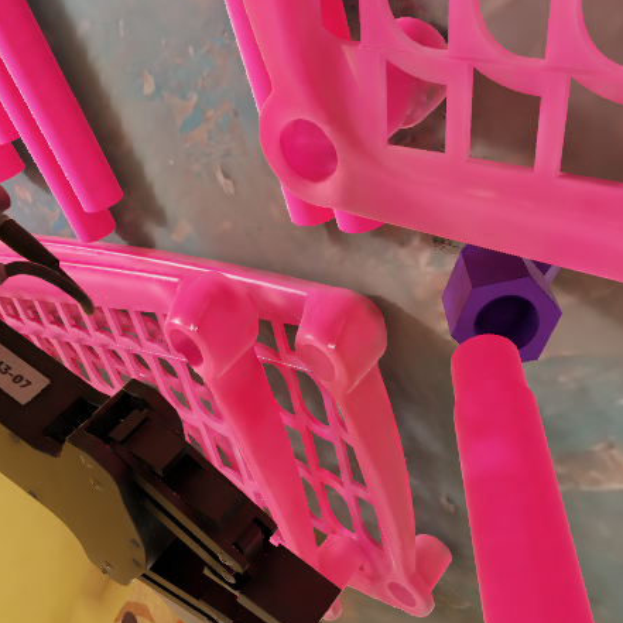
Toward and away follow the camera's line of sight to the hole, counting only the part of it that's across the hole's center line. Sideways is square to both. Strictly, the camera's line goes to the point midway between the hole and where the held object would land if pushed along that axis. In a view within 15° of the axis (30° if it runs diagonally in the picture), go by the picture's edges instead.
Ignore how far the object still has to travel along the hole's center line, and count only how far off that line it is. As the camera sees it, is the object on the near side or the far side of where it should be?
the near side
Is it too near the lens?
Yes
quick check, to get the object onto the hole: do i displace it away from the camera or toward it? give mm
away from the camera, 9.6 mm
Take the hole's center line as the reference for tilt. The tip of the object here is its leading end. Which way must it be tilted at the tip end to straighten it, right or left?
left
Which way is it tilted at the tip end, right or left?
right
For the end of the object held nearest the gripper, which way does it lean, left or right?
left
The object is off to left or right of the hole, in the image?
Left
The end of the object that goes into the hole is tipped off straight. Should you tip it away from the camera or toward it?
away
